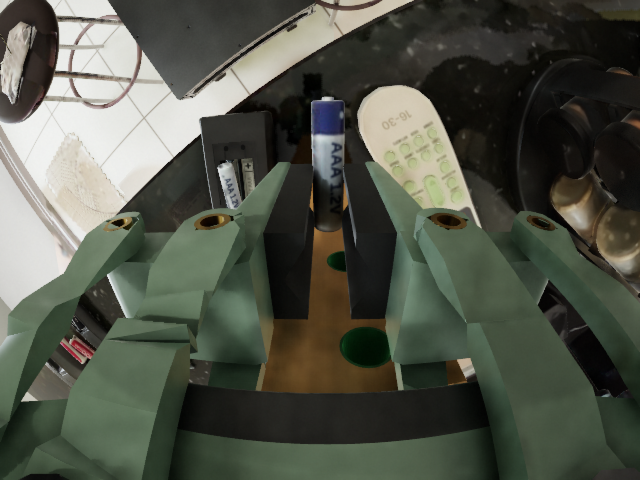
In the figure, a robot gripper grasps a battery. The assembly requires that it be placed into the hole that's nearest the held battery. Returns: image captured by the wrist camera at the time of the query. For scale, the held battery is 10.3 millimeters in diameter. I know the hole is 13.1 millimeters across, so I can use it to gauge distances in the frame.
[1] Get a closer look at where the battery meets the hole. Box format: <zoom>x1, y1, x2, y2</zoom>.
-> <zoom>220, 90, 420, 290</zoom>
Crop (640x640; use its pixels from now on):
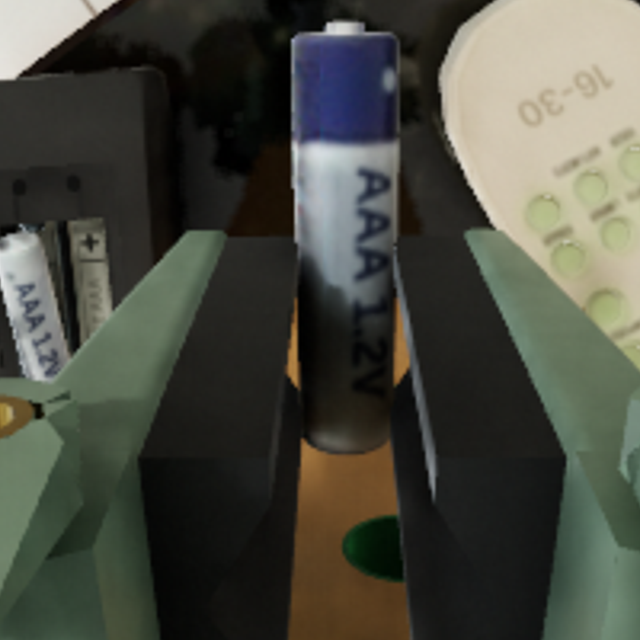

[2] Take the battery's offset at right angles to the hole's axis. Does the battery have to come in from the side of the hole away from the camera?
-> Yes

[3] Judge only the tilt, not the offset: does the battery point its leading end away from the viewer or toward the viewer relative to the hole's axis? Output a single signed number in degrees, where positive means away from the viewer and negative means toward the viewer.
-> 0

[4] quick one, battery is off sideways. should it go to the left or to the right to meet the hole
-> to the right

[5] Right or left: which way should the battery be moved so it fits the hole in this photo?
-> right

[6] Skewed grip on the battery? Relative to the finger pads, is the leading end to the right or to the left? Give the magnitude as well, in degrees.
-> 0°
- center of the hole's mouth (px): [405, 546]
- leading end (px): [346, 438]
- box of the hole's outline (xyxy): [348, 517, 462, 579]
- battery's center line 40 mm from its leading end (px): [345, 67]
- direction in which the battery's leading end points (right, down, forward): [0.01, 0.87, 0.49]
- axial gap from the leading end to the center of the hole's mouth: 12.6 mm
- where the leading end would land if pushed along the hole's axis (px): [345, 535]
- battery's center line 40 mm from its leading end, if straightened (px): [348, 67]
